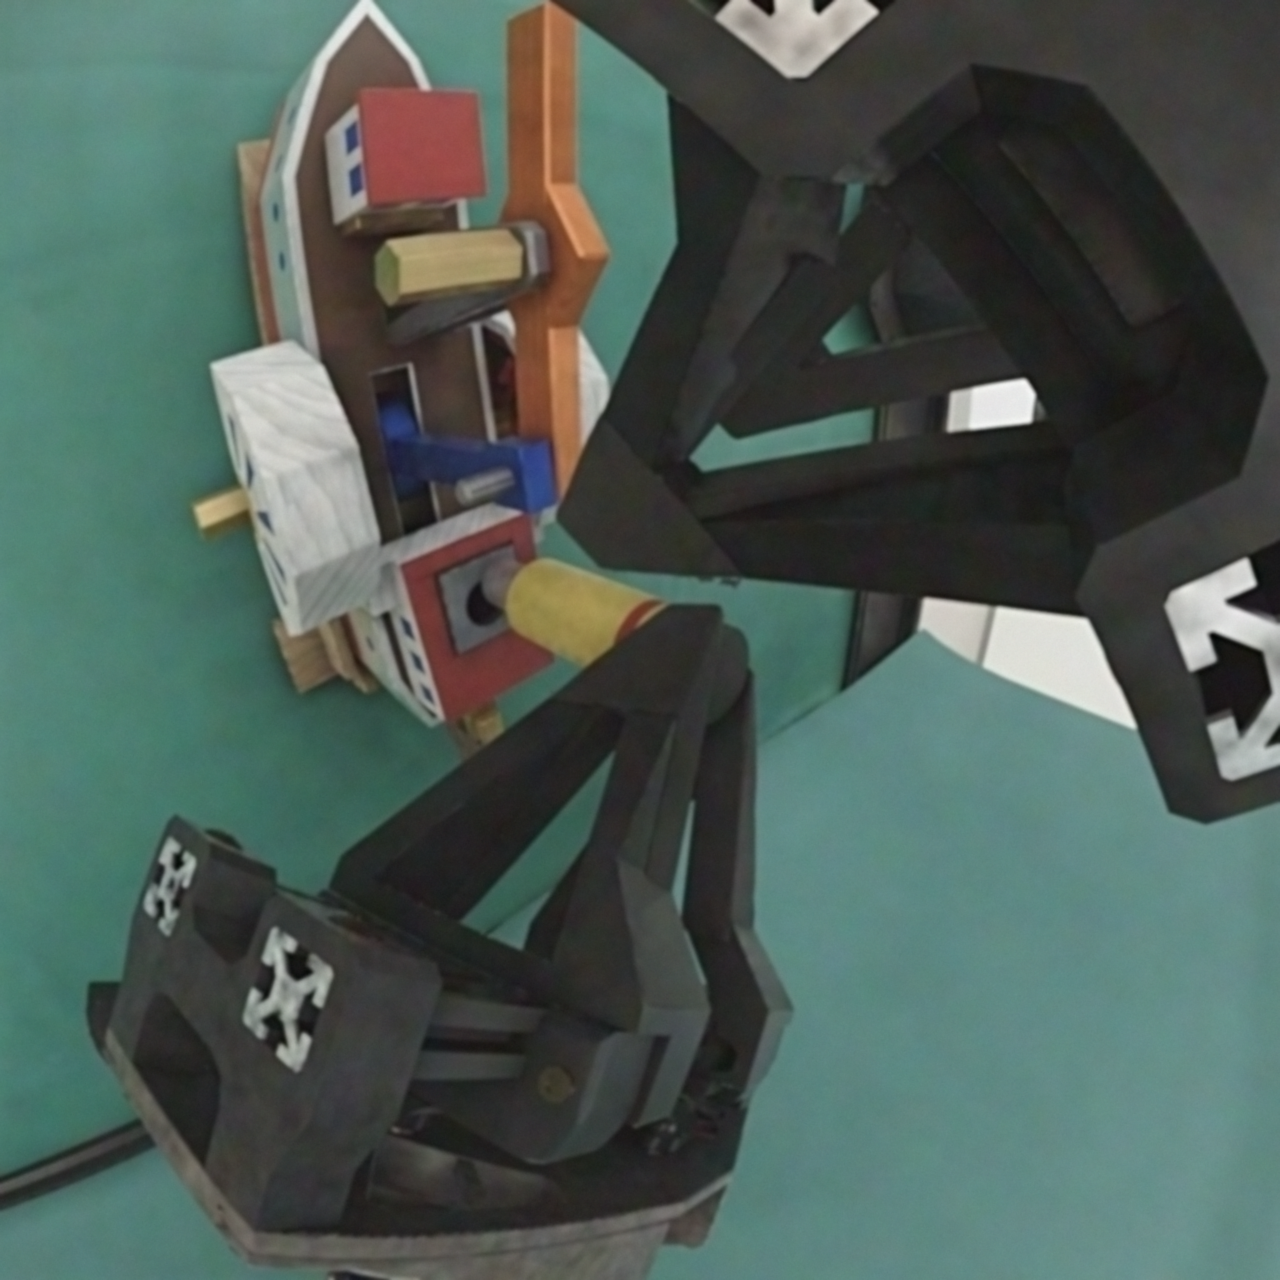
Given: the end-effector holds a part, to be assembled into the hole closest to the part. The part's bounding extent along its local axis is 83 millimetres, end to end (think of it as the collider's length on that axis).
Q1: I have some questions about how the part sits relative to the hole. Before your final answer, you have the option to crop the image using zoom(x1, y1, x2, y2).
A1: zoom(440, 470, 640, 670)
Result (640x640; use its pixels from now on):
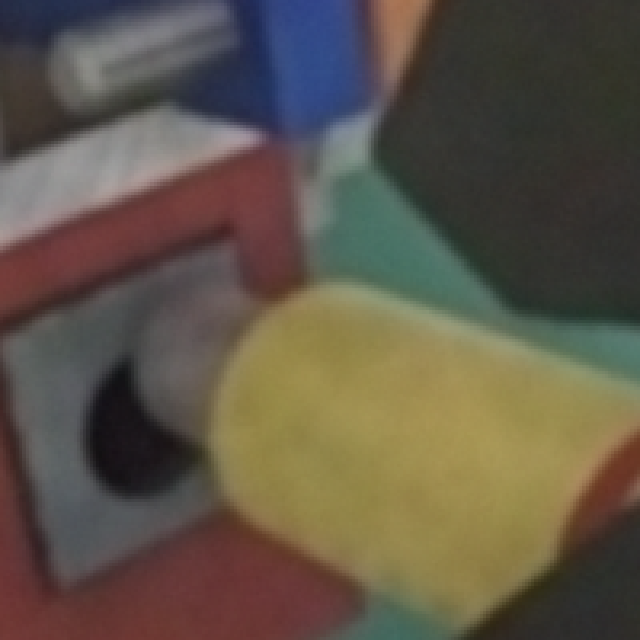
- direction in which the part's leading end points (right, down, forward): [-0.70, -0.30, 0.65]
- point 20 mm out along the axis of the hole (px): (275, 486)
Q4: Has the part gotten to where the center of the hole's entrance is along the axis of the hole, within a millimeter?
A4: yes
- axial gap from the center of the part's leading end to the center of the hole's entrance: 1 mm
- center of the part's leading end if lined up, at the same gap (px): (154, 426)
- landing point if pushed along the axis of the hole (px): (181, 350)
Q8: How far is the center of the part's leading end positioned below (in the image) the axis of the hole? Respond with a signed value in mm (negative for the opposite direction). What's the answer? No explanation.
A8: -7
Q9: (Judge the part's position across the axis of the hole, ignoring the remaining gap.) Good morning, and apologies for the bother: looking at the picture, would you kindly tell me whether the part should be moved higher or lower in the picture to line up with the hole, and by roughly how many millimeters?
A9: Lower, by 7 mm
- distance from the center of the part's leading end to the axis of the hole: 7 mm
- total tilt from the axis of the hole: 1°
